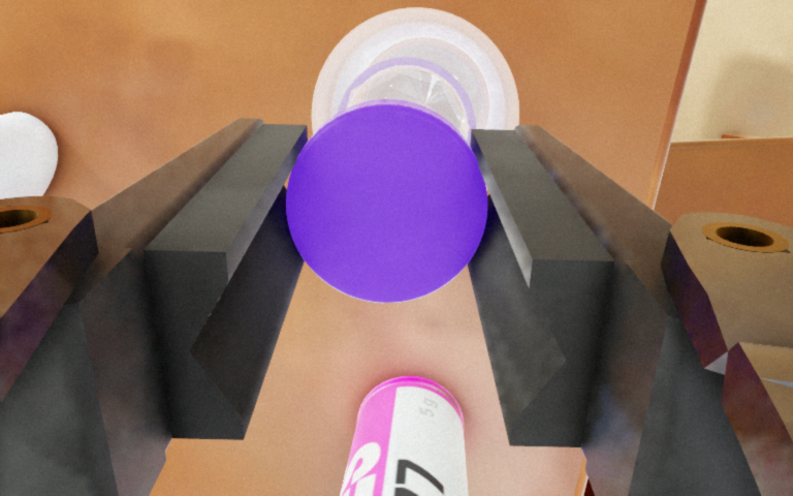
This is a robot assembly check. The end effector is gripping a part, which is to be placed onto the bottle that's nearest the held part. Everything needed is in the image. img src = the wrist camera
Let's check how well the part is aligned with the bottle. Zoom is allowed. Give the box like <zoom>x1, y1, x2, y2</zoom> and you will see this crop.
<zoom>240, 0, 600, 360</zoom>
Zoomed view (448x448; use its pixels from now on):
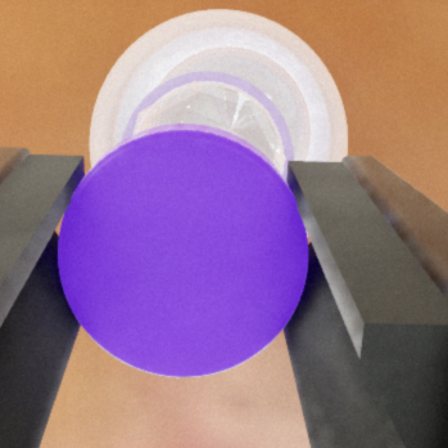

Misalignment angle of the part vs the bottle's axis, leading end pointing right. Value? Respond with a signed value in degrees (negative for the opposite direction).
-3.5

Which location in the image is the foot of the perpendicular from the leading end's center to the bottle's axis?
x=193, y=179

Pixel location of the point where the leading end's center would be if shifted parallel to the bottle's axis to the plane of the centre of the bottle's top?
x=195, y=219

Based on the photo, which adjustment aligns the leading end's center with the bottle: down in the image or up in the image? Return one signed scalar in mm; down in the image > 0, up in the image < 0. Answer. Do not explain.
-8.9

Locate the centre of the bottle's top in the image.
x=203, y=166

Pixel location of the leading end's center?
x=184, y=244

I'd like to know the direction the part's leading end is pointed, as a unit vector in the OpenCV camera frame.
[0.00, -0.26, 0.97]
